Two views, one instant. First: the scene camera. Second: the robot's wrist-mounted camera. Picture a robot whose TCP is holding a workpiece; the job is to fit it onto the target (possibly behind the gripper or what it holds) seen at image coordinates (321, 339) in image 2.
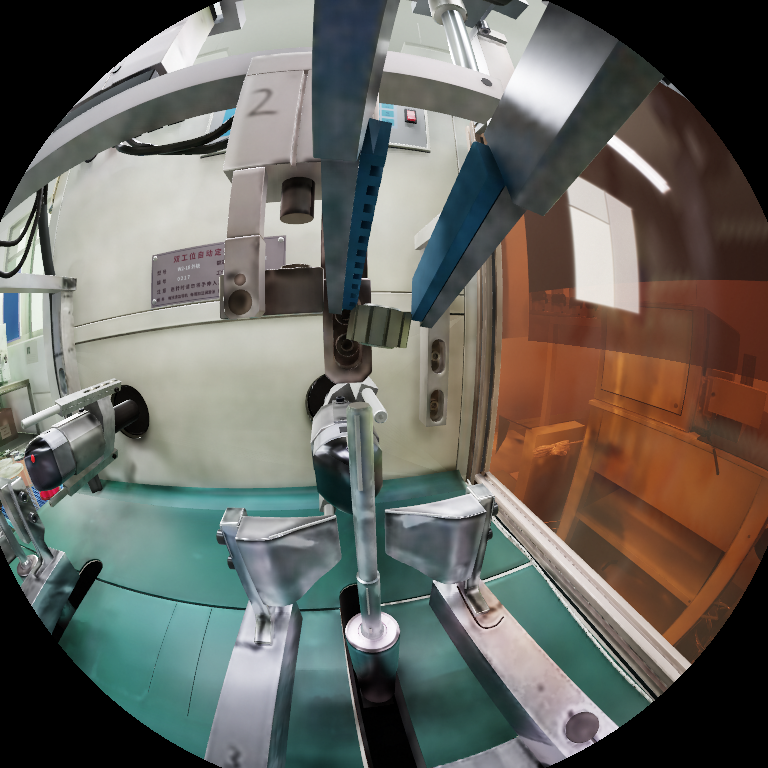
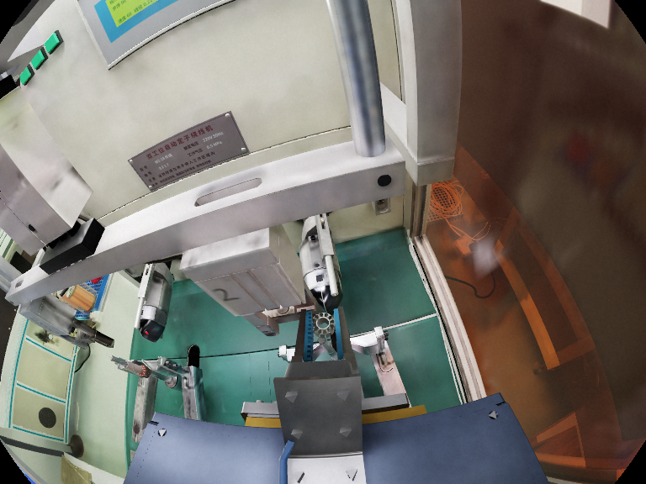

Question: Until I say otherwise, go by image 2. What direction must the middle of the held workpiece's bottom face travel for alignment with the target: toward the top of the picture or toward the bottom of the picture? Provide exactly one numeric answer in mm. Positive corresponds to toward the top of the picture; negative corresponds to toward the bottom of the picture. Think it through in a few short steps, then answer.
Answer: Bottom at x=323, y=327, target at x=321, y=339
Gap along the axis ≈ 15.8 mm
Pushed straight on, it lands at x=327, y=333
Its miss has a component of 5.9 px toward the top of the picture
Scale that way ≈ 1.14 px/mm
Offset = 5.9 / 1.14 = 5.2 mm
So: -5.2
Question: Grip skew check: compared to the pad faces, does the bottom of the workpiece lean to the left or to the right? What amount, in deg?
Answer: left, 1 degree
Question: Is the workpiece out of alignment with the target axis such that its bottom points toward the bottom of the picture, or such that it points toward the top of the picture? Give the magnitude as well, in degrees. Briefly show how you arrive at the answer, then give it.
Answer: Bottom at x=323, y=327
10 mm back along its center line: x=323, y=323
If it were straight, that would be at x=320, y=323
The difference has a component of 0.1 px toward the top of the picture
At about 1.26 px/mm, that's 0.1 / 1.26 = 0.1 mm
Its top leans asin(0.1 / 10) = 1° that way, so its bottom points toward the bottom of the picture
So: down, 1 degree
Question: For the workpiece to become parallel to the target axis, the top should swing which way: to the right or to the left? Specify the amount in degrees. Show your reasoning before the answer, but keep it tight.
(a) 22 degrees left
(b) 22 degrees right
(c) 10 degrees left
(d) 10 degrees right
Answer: Bottom at x=323, y=327
10 mm back along its center line: x=323, y=323
If it were straight, that would be at x=320, y=323
The difference has a component of 2.3 px to the right
At about 1.33 px/mm, that's 2.3 / 1.33 = 1.7 mm
Its top leans asin(1.7 / 10) = 10° that way, so its bottom points to the left
So: c
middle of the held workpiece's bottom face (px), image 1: x=375, y=345
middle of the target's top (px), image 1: x=359, y=404
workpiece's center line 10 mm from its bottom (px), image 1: x=381, y=311
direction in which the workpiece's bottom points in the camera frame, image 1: [-0.16, 0.97, 0.20]
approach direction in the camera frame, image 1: [0.01, 0.98, 0.22]
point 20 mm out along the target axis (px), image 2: x=315, y=333
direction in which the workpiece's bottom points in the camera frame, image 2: [0.04, 0.61, 0.79]
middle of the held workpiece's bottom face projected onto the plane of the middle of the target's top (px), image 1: x=376, y=399
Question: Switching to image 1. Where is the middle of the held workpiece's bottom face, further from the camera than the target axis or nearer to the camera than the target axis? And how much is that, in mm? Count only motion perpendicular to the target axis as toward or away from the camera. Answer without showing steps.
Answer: further, 5.2 mm
